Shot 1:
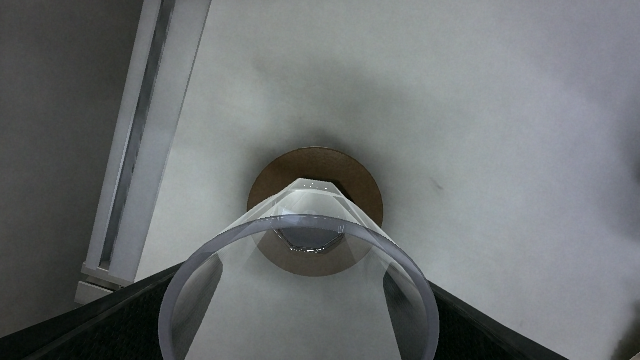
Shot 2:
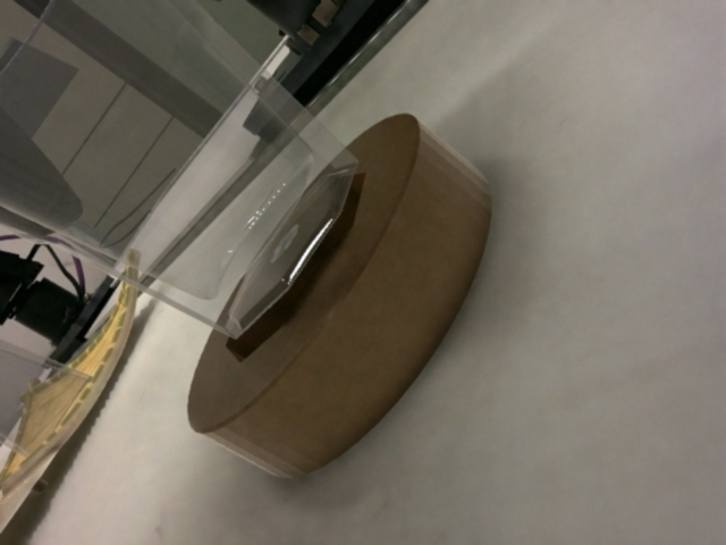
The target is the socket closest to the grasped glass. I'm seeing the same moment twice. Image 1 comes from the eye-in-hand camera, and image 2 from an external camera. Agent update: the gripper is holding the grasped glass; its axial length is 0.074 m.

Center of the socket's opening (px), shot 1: x=315, y=216
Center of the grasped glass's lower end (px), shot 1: x=309, y=217
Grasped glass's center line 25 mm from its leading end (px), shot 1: x=308, y=238
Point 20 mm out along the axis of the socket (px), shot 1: x=315, y=230
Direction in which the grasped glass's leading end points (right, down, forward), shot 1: [-0.02, -0.22, 0.98]
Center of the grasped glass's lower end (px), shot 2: x=289, y=247
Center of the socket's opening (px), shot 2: x=292, y=262
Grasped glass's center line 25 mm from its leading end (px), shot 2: x=195, y=179
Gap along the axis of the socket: 3.3 mm
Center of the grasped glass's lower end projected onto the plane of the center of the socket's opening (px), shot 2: x=301, y=255
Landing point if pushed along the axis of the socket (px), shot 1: x=310, y=215

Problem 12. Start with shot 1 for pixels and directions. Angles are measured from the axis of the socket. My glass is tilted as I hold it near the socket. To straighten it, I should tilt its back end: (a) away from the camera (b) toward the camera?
b

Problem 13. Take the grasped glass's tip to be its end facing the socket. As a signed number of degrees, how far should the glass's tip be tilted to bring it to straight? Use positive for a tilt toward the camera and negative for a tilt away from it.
-2°

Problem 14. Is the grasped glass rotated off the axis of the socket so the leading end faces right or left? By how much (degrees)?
0°

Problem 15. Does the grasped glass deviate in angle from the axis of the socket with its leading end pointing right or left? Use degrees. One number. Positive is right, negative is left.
0

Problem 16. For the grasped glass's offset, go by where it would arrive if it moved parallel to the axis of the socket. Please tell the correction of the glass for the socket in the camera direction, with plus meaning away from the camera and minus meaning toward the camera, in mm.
+0.7 mm

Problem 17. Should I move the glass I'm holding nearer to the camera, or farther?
I should move it farther.
